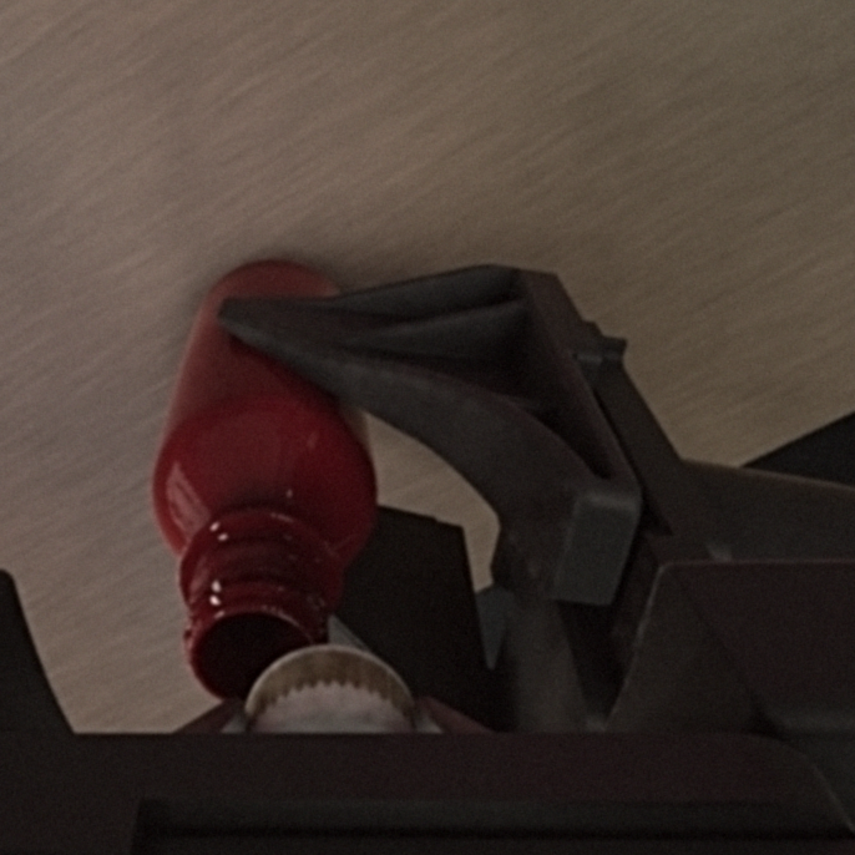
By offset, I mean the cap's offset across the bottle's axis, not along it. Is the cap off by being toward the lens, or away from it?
Away from the lens, 7.2 mm.
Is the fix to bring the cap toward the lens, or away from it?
Toward the lens, 7.2 mm.
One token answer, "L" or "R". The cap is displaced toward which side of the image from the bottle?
R
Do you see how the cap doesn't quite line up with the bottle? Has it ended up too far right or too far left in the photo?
It's ended up too far right.
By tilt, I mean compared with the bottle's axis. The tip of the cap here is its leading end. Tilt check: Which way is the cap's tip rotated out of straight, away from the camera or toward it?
The tip is rotated 12° away from the camera.
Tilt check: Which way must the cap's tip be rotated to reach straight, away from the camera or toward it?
The tip must be rotated 12° toward the camera.
